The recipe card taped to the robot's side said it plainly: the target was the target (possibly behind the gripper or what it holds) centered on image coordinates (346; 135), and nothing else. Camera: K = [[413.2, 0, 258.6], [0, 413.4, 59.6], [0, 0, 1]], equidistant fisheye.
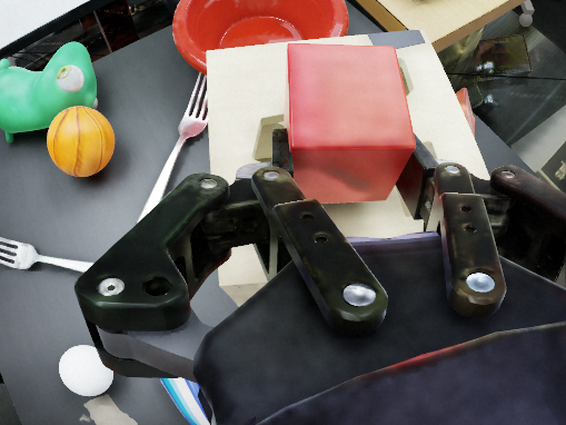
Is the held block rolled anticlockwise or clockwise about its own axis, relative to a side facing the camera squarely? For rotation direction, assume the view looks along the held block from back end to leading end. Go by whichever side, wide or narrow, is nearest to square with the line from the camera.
anticlockwise
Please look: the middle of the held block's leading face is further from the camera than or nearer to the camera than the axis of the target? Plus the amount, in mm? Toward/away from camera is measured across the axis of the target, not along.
nearer, 21.7 mm
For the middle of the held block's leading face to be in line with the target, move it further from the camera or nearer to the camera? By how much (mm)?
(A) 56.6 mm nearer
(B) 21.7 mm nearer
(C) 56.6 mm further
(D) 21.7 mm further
D
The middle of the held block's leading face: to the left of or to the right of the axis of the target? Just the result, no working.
left
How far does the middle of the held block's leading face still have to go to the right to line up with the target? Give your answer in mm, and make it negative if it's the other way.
3.8
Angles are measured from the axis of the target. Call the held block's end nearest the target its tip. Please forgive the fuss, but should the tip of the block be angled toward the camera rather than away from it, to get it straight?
Yes
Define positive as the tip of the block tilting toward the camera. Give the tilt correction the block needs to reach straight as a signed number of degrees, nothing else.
3
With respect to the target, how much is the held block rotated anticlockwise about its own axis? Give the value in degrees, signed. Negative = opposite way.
-7
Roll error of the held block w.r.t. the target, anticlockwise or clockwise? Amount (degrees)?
clockwise, 7 degrees
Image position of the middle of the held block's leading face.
(333, 155)
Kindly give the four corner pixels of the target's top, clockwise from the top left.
(205, 50), (423, 27), (510, 230), (217, 288)
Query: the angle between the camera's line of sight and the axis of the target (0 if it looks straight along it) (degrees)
32 degrees
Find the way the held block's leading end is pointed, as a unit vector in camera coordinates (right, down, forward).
[0.05, 0.62, 0.78]
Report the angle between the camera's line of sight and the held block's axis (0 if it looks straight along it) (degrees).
26 degrees
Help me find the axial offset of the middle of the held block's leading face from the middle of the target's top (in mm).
14.4 mm
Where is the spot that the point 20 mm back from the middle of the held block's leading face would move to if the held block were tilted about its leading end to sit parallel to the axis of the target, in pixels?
(338, 133)
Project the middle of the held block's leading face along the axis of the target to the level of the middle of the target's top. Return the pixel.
(330, 169)
